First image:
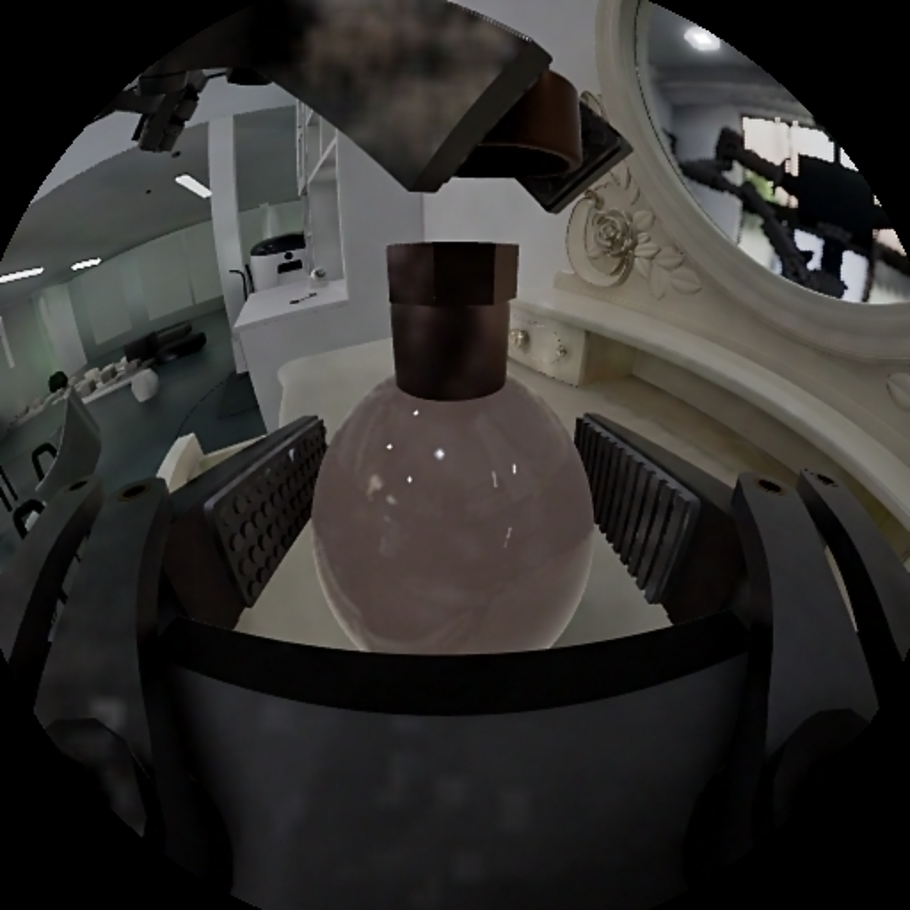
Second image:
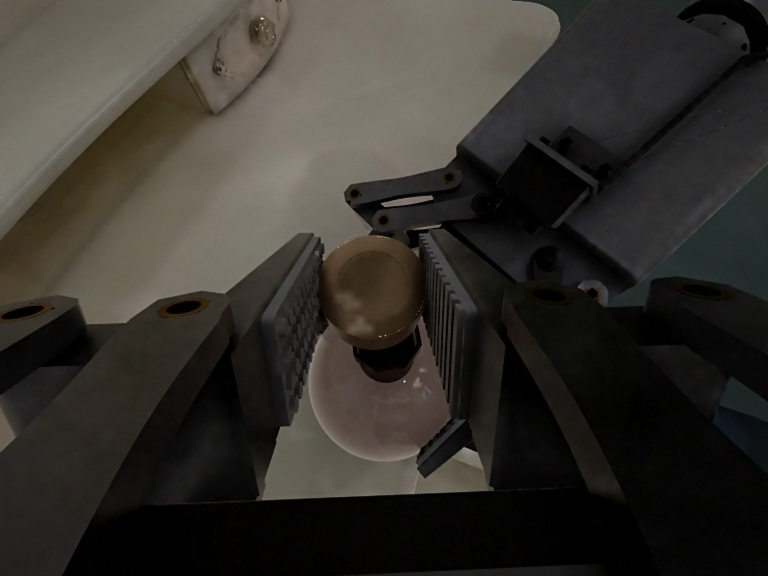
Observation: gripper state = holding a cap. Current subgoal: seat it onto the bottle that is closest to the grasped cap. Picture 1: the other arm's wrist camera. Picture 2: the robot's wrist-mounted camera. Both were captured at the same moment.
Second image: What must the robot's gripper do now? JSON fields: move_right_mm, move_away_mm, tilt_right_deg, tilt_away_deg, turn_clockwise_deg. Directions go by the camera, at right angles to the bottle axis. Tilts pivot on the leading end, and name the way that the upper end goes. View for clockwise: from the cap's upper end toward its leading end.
{"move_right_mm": 3.1, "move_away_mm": -6.8, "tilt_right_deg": 0, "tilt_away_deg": 2, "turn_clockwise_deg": 0}
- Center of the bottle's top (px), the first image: x=449, y=241
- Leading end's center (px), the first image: x=492, y=164
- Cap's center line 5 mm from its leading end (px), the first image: x=491, y=139
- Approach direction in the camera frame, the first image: [0.01, 0.81, 0.59]
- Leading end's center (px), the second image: x=373, y=301
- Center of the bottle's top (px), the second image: x=386, y=335
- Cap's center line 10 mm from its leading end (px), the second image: x=372, y=289
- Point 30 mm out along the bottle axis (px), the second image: x=385, y=303
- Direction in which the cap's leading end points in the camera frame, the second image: [0.00, 0.36, 0.93]
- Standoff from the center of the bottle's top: 14.3 mm
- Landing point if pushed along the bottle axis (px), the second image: x=375, y=316
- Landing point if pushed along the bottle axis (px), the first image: x=492, y=242
